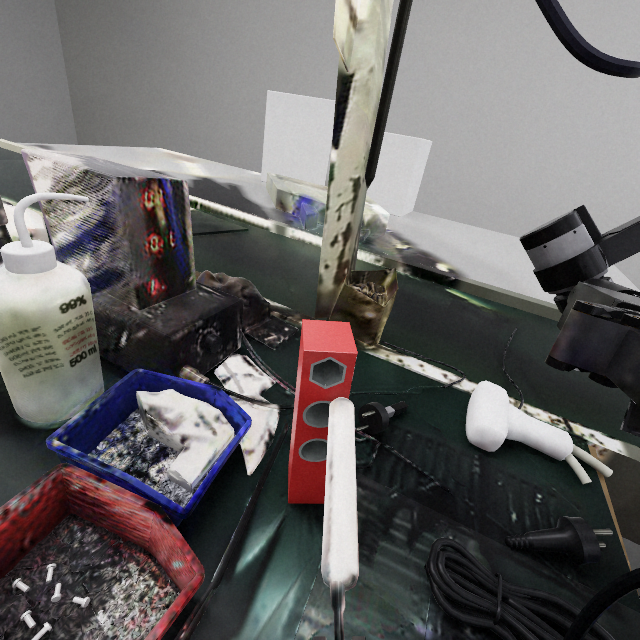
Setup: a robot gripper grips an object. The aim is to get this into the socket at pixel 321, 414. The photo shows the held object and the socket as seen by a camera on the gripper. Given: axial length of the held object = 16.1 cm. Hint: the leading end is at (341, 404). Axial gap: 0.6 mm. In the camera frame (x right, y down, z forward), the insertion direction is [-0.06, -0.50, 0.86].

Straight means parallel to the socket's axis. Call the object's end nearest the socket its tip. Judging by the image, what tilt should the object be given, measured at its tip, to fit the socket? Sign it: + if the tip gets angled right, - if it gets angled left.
-6.9°
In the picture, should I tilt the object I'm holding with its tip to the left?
Yes
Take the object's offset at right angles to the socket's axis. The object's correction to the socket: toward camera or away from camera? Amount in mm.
Away from camera, 8 mm.
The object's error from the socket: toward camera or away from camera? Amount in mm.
Toward camera, 8 mm.
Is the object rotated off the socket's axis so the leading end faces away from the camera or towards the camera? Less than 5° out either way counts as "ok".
ok
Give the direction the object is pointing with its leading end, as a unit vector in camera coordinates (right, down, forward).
[0.05, -0.52, 0.85]
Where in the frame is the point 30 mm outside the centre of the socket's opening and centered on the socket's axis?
(324, 450)
